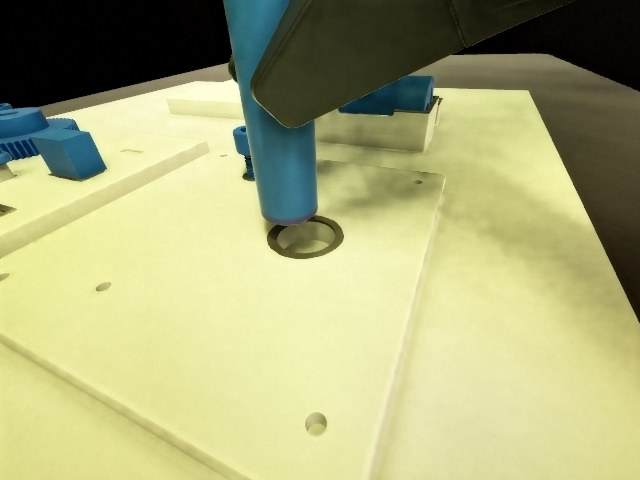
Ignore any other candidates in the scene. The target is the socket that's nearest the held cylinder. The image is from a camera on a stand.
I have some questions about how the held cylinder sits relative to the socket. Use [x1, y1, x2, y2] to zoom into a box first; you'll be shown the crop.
[70, 0, 460, 390]
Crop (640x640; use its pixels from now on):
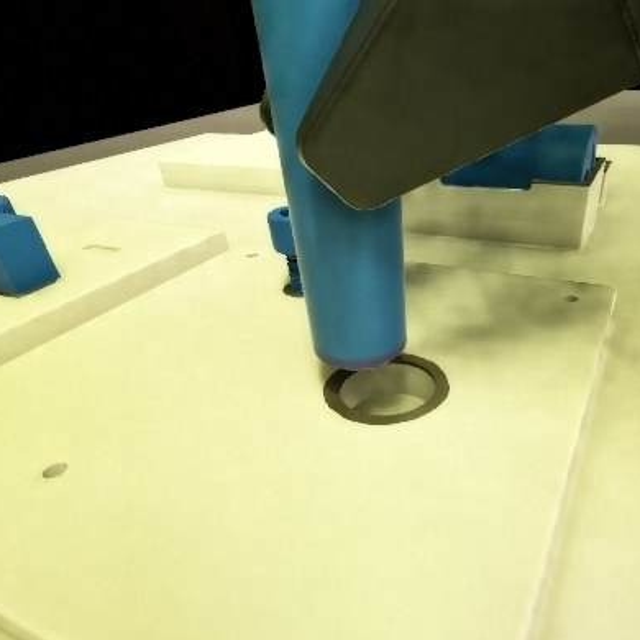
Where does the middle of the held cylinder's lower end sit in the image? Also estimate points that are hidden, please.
(360, 344)
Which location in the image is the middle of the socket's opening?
(387, 385)
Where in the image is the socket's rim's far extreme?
(383, 359)
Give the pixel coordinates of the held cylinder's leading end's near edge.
(362, 371)
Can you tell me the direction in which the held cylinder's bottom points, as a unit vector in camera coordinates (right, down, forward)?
[0.03, 0.78, 0.63]
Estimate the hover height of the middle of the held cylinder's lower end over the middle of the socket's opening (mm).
7 mm
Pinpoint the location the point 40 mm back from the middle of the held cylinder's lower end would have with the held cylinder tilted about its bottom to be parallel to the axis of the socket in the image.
(327, 67)
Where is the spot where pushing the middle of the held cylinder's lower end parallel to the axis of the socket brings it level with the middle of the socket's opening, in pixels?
(364, 378)
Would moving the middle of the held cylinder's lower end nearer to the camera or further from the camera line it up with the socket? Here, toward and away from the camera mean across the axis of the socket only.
Nearer
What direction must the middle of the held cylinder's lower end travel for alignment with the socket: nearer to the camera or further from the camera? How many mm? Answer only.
Nearer, 3 mm
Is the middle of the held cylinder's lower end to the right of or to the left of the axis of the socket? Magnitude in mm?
Left, 4 mm
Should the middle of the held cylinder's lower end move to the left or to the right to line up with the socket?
Right
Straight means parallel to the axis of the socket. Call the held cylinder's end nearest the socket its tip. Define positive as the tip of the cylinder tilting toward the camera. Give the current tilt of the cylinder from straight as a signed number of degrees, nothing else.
-3
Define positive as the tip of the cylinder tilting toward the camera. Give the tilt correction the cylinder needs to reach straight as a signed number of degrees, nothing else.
3
